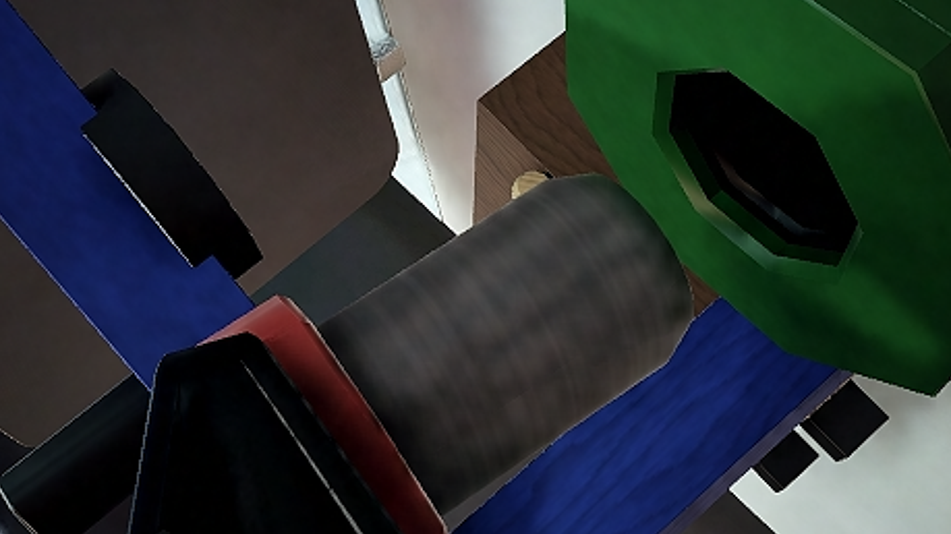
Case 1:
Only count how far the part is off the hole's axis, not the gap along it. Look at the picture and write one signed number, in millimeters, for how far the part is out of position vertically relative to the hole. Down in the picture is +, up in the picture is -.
-2 mm
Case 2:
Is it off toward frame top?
Yes
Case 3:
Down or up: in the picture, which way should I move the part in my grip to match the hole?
down
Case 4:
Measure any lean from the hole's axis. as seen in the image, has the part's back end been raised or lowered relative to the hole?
it's been raised.
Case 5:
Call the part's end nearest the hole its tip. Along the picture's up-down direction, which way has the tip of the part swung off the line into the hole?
Downward
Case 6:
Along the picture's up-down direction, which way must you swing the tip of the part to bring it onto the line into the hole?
Upward
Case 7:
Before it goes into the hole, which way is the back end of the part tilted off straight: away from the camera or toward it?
The back end is tilted 2° away from the camera.
